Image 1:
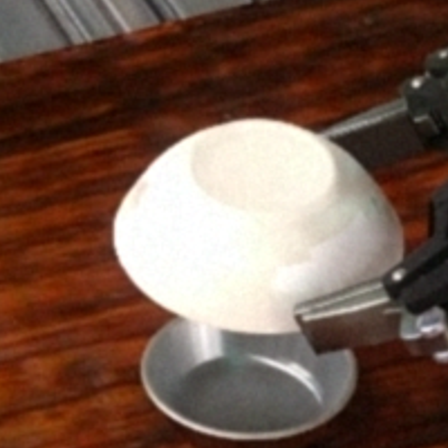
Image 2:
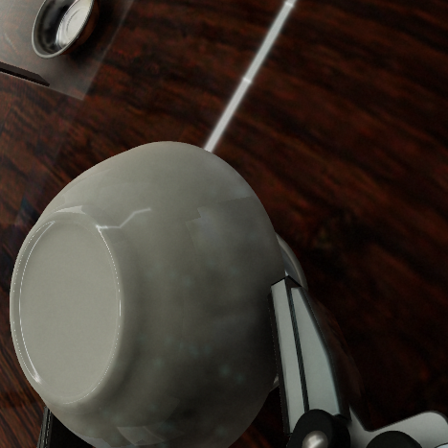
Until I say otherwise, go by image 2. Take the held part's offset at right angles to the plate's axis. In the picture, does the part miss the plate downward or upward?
It misses upward in the picture.
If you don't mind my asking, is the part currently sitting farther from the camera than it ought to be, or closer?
closer
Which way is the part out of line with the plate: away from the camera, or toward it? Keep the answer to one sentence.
It is out of line toward the camera.
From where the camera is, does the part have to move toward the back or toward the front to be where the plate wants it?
back
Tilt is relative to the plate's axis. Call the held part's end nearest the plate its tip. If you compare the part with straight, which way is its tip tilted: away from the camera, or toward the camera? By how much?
Toward the camera, 2 degrees
